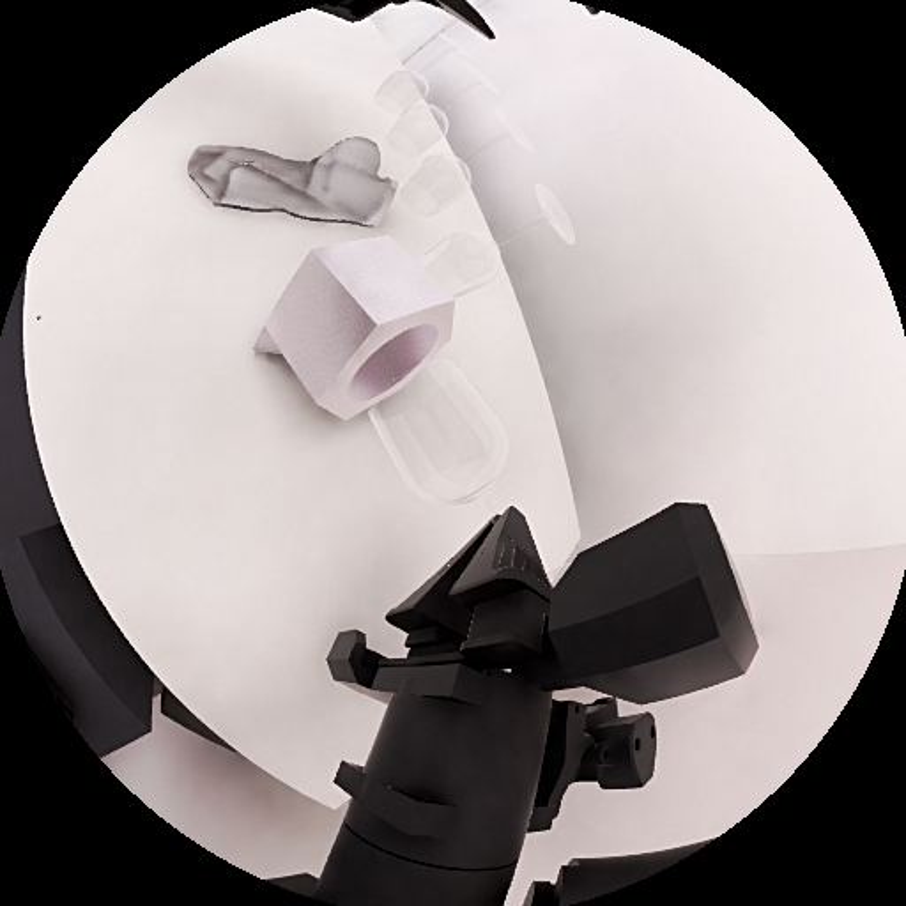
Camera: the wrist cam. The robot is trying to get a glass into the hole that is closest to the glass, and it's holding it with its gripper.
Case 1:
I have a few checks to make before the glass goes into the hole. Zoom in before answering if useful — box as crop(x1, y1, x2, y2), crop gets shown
crop(240, 240, 570, 570)
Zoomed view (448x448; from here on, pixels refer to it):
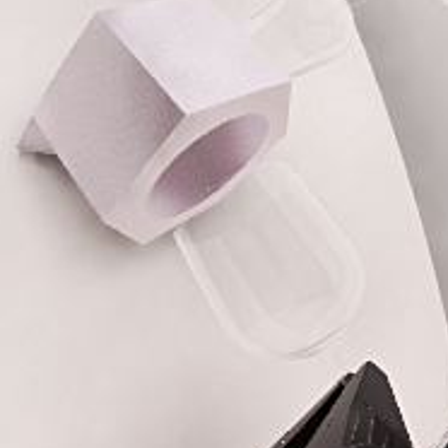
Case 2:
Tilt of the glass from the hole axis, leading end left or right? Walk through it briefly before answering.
Leading end at (233, 203)
50 mm back along its center line: (302, 309)
If it were straight, that would be at (314, 301)
The difference has a component of 13.8 px left
At about 2.62 px/mm, that's 13.8 / 2.62 = 5.3 mm
Its tail end leans asin(5.3 / 50) = 6° that way, so its leading end points right
So: Right
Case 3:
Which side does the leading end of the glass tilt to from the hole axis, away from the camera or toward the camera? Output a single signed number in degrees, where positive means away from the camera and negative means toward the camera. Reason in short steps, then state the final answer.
If it were straight, the glass would be seen about 76° from end-on
It's seen about 70° from end-on
Its tail end leans 76 - 70 = 6° toward the camera, so its leading end points away from the camera
So: 6
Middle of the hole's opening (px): (208, 169)
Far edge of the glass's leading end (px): (246, 219)
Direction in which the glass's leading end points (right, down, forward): [-0.54, -0.83, 0.12]
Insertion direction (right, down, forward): [-0.63, -0.77, 0.02]
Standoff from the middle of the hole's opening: 14.5 mm
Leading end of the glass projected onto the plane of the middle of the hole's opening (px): (211, 176)
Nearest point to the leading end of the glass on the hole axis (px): (231, 197)
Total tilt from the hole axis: 8°
